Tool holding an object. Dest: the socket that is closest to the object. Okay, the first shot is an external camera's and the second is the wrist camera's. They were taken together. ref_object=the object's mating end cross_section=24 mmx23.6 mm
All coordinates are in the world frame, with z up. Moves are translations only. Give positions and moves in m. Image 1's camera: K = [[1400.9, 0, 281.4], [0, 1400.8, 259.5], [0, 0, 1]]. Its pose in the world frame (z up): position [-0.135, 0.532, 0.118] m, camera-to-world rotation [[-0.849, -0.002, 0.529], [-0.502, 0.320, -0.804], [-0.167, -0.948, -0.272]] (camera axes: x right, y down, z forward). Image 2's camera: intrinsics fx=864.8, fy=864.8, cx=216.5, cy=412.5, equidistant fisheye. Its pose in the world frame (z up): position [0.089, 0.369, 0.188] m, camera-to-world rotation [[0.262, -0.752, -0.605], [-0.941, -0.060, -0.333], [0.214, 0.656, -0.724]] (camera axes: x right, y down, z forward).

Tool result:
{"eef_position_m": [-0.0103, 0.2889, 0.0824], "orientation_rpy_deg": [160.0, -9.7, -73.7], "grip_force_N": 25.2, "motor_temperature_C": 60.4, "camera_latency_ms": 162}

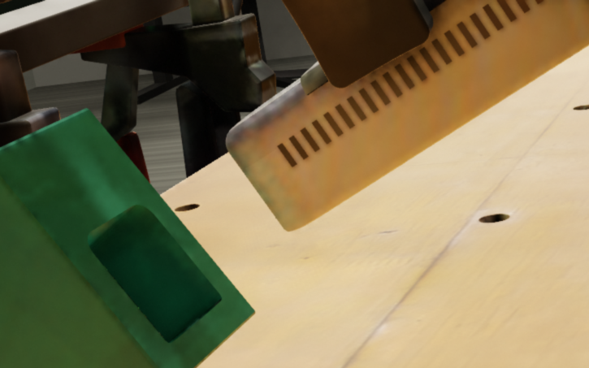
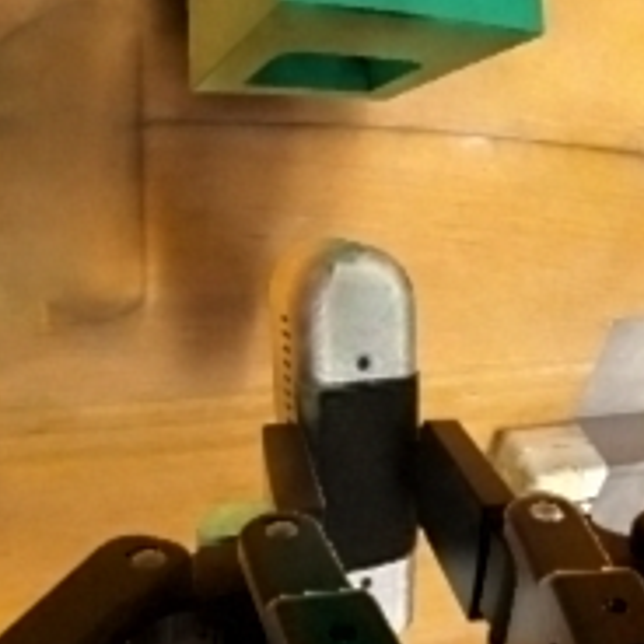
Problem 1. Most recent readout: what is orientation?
[160.0, -9.7, -73.7]
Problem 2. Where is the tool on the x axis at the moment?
-0.0103 m
